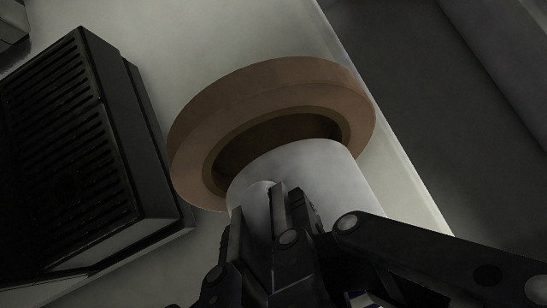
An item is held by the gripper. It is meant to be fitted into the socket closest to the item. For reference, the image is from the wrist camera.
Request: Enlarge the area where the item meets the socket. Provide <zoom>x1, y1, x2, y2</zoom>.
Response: <zoom>200, 78, 430, 308</zoom>
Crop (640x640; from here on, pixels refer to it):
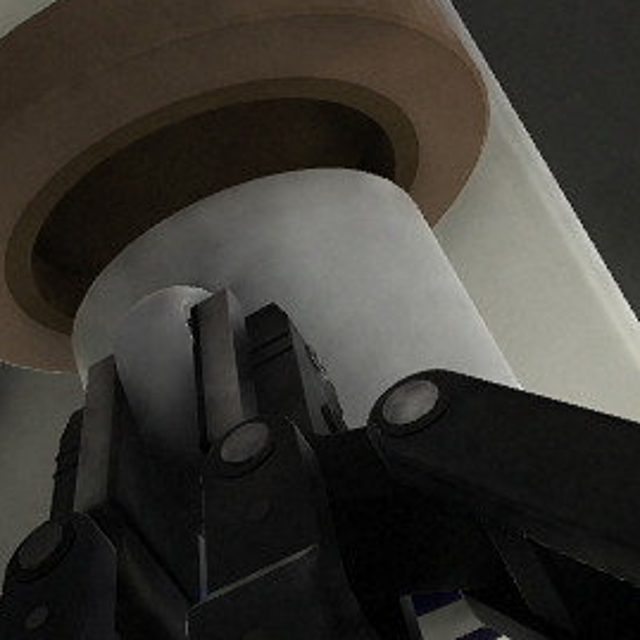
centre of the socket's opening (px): (218, 229)
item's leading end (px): (242, 275)
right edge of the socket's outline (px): (396, 159)
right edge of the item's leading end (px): (401, 207)
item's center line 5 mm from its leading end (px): (251, 294)
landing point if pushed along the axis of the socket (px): (230, 244)
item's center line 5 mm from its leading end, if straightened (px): (250, 294)

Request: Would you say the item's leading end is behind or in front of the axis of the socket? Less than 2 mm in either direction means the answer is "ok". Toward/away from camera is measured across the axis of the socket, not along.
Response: behind

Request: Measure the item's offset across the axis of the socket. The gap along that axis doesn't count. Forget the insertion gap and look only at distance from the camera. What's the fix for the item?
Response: Move it toward the camera.

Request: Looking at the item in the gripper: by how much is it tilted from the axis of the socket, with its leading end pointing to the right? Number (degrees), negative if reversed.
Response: -2

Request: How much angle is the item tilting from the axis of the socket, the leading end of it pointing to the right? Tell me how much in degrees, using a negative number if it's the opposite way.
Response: -2

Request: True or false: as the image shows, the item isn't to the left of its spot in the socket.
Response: True

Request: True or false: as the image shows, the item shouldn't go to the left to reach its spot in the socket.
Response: False
